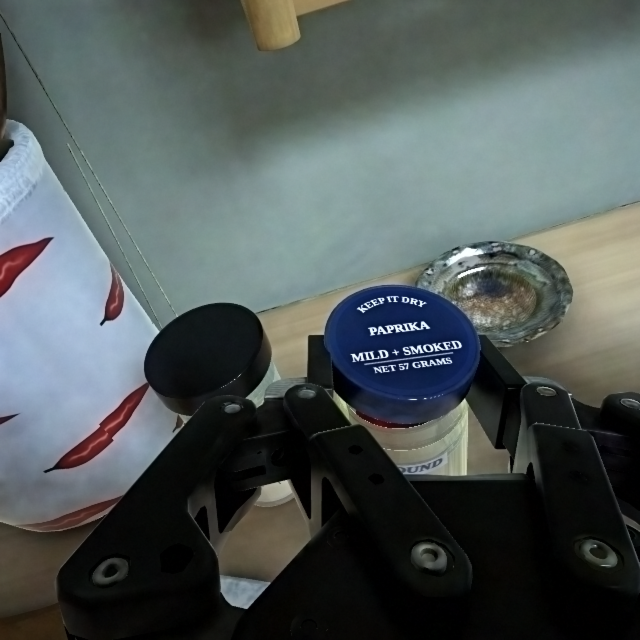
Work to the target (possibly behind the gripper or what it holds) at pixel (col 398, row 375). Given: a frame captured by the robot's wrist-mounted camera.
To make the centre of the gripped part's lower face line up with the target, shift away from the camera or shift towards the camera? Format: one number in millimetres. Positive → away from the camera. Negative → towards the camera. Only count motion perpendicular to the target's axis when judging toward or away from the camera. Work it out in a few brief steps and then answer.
Bottom at [396, 359], target at [398, 375]
Gap along the axis ≈ 7.7 mm
Pushed straight on, it lands at [398, 373]
Its miss has a component of 2.1 px away from the camera
Scale that way ≈ 2.29 px/mm
Offset = 2.1 / 2.29 = 0.9 mm
Answer: -0.9
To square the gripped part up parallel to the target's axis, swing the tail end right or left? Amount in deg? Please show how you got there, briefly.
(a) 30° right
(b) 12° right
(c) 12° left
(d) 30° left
Bottom at [396, 359]
10 mm back along its center line: [400, 340]
If it were straight, that would be at [394, 341]
The difference has a component of 6.6 px right
At about 3.09 px/mm, that's 6.6 / 3.09 = 2.1 mm
Its tail end leans asin(2.1 / 10) = 12° that way, so its bottom points left
Answer: c
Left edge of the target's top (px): [334, 384]
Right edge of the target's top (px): [465, 366]
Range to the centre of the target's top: 17.3 cm
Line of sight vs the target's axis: 37°
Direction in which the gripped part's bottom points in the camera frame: [-0.01, 0.69, 0.72]
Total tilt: 12°
